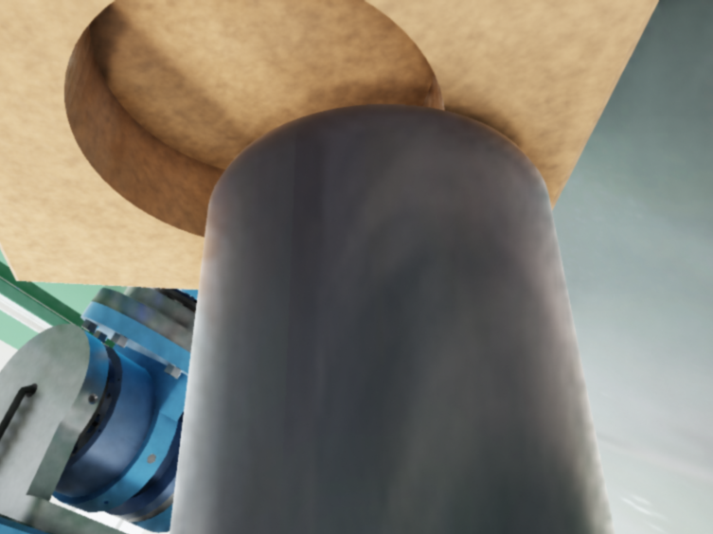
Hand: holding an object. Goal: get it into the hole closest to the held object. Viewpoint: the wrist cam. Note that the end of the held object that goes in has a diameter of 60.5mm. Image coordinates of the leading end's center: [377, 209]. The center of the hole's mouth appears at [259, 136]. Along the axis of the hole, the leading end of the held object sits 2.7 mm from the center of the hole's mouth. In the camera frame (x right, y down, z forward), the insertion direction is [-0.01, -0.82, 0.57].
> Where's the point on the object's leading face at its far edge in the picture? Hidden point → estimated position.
[366, 285]

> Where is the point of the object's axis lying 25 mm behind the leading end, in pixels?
[382, 334]

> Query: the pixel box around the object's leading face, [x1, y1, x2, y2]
[216, 97, 539, 285]

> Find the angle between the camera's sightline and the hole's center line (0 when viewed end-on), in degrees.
45

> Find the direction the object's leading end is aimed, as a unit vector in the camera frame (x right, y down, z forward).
[-0.02, -0.87, 0.50]

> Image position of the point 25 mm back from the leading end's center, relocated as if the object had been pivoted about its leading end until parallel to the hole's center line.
[381, 327]

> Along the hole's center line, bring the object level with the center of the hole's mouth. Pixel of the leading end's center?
[377, 198]

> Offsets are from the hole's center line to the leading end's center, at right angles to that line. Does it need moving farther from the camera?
No.

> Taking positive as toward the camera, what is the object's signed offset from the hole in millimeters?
-15 mm

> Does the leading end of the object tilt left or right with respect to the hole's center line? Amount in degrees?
1° left

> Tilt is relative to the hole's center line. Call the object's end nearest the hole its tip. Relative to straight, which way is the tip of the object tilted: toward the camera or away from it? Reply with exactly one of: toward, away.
toward
